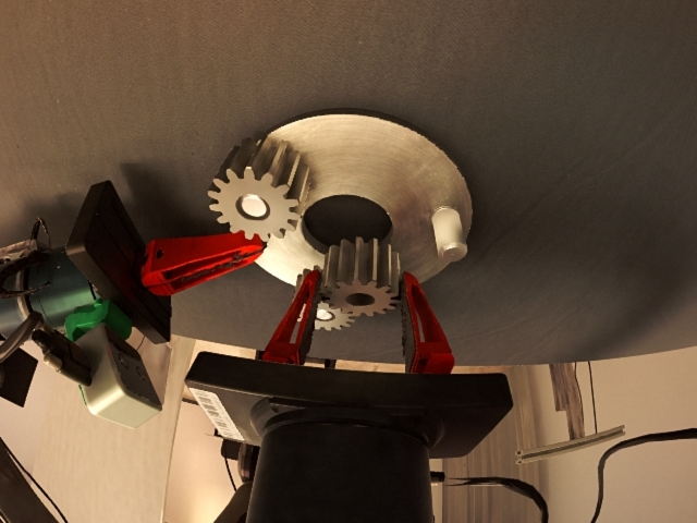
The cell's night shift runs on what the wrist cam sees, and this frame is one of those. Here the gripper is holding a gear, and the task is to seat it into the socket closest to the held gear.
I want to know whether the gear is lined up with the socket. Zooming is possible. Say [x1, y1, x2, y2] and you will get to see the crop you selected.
[260, 120, 480, 340]
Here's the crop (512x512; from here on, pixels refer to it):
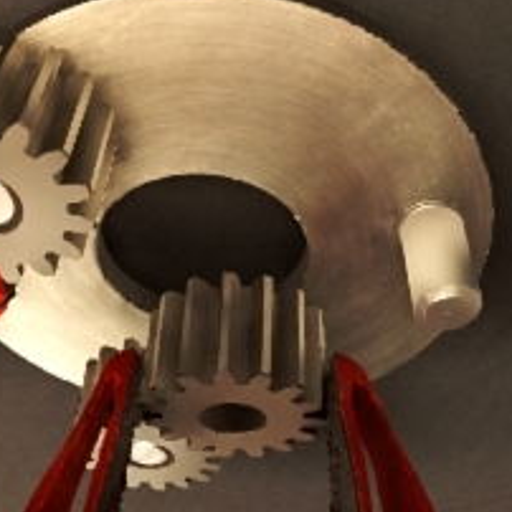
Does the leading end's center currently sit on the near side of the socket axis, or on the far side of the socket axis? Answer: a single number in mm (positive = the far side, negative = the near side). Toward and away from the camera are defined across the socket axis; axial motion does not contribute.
+14.1
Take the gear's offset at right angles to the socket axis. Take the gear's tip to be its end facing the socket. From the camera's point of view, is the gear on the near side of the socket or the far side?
The far side.
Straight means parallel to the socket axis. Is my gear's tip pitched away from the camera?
No.
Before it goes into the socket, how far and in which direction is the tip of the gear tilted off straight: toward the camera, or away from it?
4.3° toward the camera
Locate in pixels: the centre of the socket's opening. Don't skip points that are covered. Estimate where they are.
(201, 257)
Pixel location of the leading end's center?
(237, 325)
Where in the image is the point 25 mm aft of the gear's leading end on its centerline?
(232, 417)
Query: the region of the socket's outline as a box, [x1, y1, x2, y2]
[95, 175, 309, 325]
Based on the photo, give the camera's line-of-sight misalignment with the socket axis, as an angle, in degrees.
45.9°
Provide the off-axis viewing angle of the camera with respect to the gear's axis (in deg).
55.4°
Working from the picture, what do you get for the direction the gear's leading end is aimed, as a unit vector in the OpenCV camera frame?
[0.07, -0.82, 0.56]
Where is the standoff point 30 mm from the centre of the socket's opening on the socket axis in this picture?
(192, 360)
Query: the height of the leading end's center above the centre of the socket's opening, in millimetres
8.6 mm
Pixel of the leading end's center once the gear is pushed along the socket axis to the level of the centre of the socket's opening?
(238, 299)
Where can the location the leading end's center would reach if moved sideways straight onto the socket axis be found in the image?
(199, 284)
